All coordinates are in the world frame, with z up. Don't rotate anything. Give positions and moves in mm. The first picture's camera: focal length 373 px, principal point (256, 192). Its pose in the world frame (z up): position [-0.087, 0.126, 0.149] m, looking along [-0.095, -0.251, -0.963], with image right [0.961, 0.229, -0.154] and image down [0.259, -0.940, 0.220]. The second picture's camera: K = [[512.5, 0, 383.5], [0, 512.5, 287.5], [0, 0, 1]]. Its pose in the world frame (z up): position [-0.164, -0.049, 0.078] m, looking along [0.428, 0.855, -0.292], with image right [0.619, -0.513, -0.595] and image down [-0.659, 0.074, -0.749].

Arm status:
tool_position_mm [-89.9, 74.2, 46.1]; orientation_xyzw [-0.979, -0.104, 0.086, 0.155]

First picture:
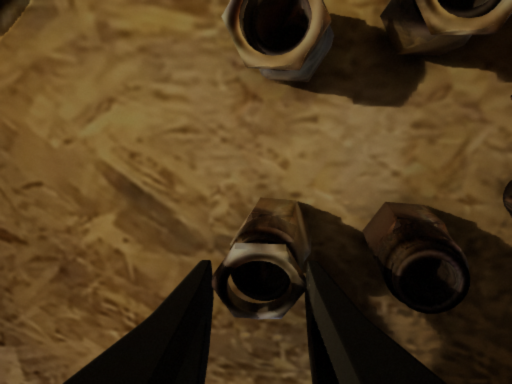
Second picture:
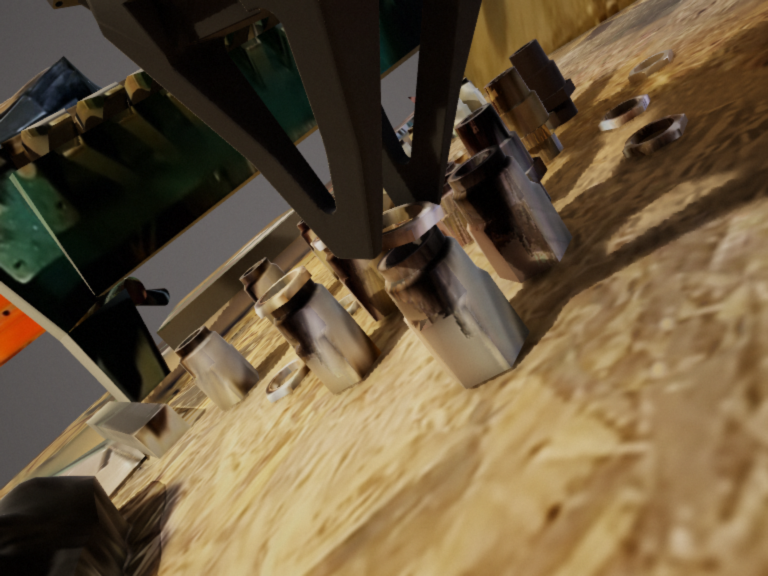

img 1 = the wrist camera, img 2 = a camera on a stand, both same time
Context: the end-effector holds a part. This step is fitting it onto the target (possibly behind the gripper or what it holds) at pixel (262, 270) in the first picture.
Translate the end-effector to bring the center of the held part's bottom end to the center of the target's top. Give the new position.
[-89.7, 74.5, 40.8]
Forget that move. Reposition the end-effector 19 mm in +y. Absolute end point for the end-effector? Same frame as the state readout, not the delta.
[-89.9, 93.2, 46.1]
